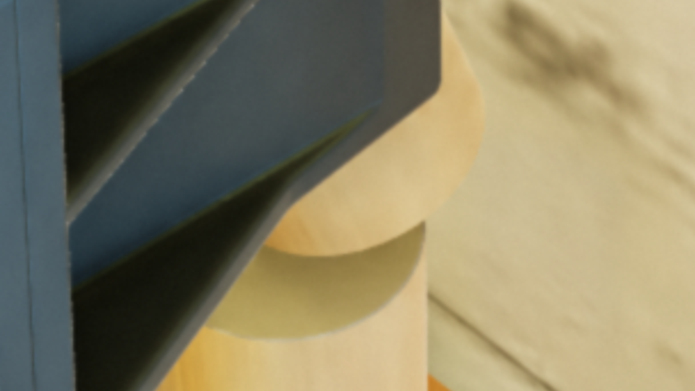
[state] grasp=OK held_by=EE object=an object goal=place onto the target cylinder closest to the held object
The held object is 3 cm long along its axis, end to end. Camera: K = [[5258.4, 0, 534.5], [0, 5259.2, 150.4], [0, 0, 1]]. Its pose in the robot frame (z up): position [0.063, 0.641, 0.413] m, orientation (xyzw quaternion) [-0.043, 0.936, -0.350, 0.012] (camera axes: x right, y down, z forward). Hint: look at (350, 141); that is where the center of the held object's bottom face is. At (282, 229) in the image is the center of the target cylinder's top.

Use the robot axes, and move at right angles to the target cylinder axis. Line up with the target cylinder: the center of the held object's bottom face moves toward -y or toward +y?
+y

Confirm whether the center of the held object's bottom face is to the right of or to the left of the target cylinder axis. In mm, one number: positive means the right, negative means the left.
7.3

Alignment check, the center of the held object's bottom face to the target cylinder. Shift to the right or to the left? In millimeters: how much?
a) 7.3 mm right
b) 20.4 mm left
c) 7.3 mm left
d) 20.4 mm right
c

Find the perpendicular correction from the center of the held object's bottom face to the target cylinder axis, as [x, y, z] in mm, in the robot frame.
[6.8, 4.5, 0.0]

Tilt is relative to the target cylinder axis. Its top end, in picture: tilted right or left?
left

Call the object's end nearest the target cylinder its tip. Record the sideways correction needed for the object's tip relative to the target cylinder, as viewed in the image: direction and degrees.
Left, 17°

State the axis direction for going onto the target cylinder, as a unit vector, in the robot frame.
[0.00, 0.00, -1.00]

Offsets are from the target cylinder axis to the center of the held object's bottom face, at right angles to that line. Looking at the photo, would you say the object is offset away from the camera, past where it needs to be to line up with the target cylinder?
Yes

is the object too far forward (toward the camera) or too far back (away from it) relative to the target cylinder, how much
too far back, 3.5 mm

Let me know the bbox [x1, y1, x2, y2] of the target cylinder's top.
[138, 122, 426, 341]

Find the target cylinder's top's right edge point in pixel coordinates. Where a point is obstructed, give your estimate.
(426, 224)

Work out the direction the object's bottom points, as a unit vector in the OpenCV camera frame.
[0.29, 0.59, 0.75]

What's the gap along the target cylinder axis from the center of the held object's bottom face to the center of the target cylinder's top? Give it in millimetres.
9.4 mm

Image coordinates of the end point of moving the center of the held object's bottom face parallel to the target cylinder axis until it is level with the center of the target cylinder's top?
(352, 201)

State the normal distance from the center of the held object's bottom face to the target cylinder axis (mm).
8.1 mm
